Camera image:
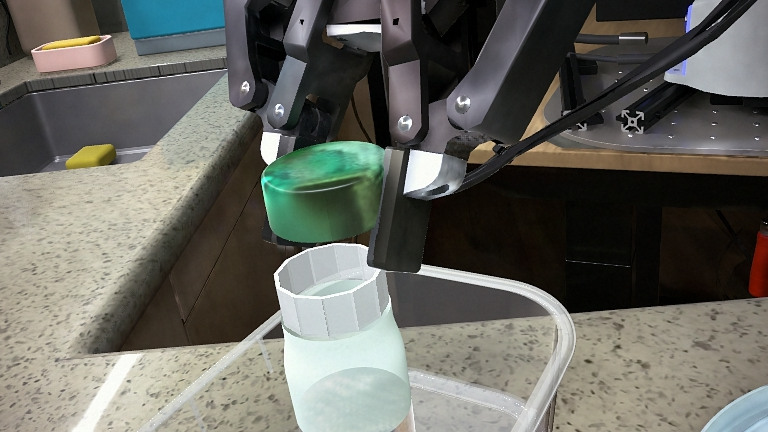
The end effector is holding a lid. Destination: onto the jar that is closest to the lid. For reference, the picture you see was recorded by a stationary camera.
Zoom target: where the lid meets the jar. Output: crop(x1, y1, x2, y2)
crop(230, 120, 450, 340)
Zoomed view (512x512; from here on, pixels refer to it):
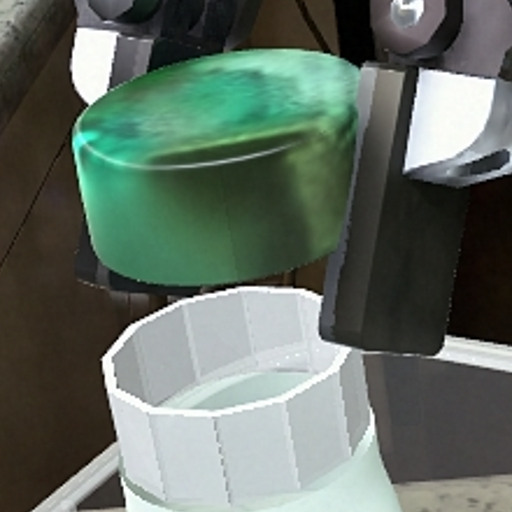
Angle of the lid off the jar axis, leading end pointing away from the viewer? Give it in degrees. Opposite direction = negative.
0
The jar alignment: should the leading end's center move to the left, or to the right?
left
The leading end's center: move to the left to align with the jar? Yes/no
yes
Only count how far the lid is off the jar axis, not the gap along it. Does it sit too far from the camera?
Yes.
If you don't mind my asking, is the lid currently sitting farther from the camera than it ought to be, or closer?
farther
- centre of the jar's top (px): (229, 347)
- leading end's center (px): (240, 216)
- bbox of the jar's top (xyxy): [102, 286, 355, 416]
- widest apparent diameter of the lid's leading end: 297 px
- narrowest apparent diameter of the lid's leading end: 122 px
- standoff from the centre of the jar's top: 16.2 mm
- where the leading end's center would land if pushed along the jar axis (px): (257, 318)
